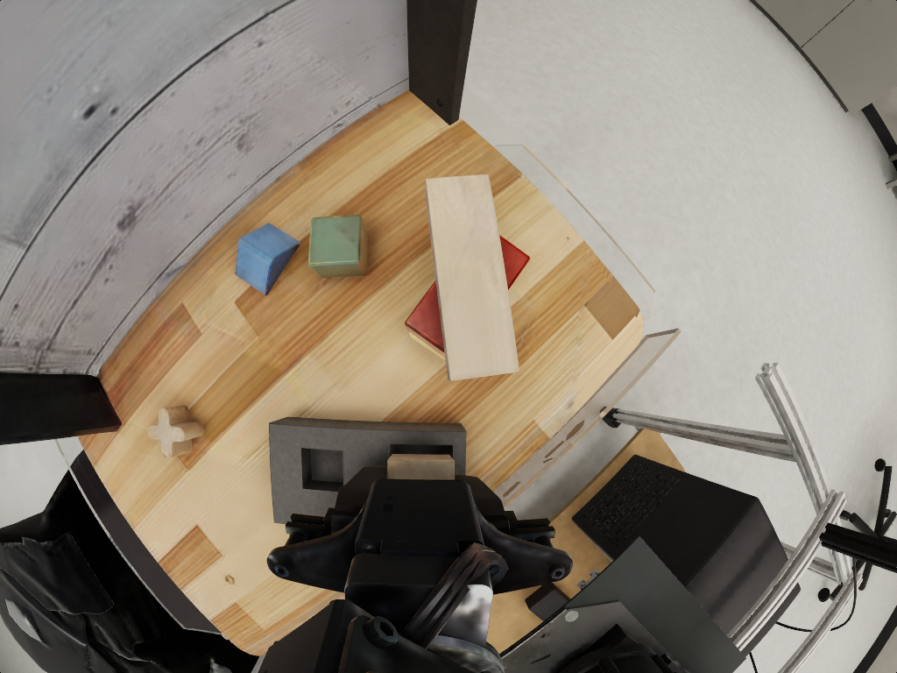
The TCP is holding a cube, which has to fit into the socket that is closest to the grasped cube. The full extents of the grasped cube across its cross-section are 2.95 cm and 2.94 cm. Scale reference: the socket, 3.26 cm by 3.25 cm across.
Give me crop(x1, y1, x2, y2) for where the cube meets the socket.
crop(340, 400, 480, 540)
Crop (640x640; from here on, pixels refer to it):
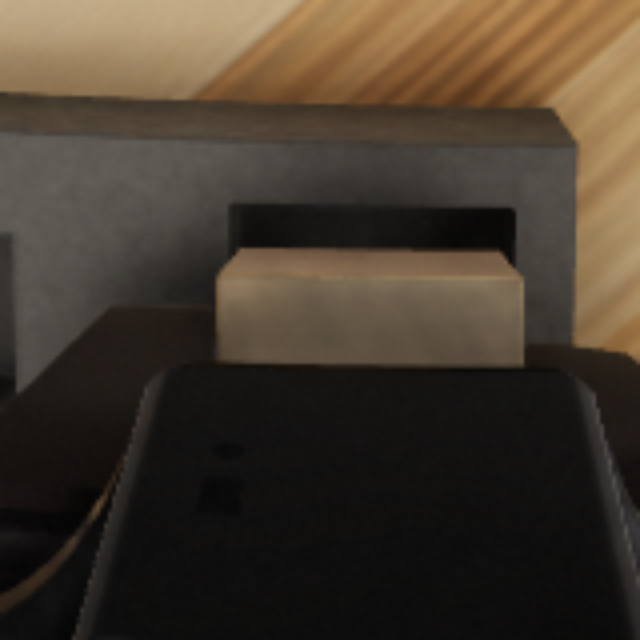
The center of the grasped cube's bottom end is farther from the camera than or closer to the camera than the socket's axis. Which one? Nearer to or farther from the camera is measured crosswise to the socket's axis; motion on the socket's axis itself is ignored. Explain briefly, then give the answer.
Leading end at (369,377), socket at (371,343)
Gap along the axis ≈ 3.4 mm
Pushed straight in, it lands at (369,369)
Its miss has a component of 25.9 px farther from the camera
Scale that way ≈ 8.27 px/mm
Offset = 25.9 / 8.27 = 3.1 mm
Answer: Farther
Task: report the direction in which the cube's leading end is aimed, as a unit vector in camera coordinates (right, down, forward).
[-0.07, 0.22, 0.97]
